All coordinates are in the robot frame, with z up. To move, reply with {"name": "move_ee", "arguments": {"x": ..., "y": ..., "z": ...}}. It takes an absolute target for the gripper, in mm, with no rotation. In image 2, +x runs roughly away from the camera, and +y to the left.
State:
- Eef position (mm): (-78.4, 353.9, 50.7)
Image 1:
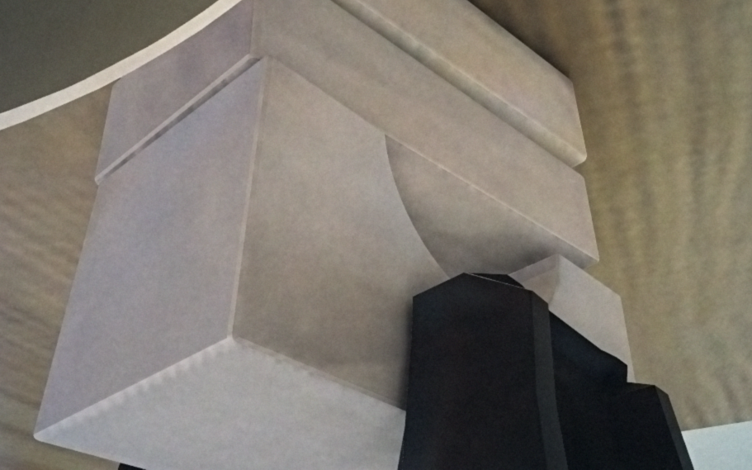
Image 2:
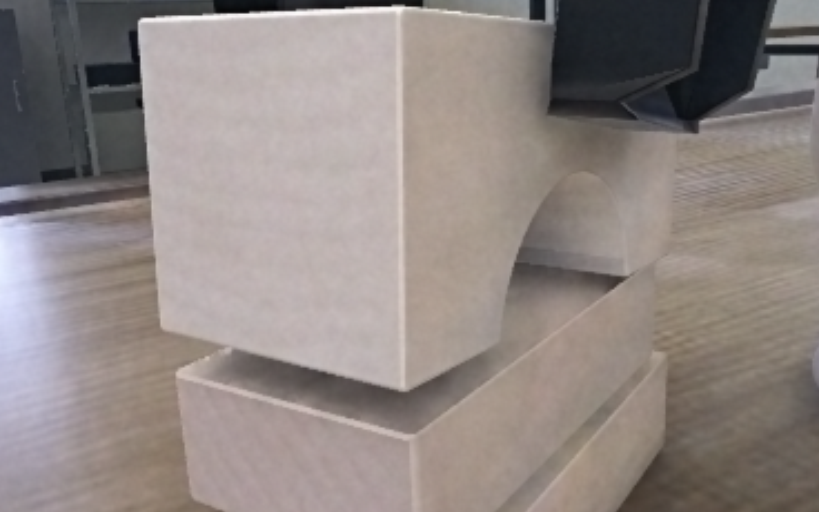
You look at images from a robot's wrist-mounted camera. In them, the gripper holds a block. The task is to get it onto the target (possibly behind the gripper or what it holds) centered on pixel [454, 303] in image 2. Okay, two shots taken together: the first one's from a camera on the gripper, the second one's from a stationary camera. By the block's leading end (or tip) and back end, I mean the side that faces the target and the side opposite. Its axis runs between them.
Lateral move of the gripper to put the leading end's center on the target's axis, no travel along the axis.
{"name": "move_ee", "arguments": {"x": -76.8, "y": 354.3, "z": 50.7}}
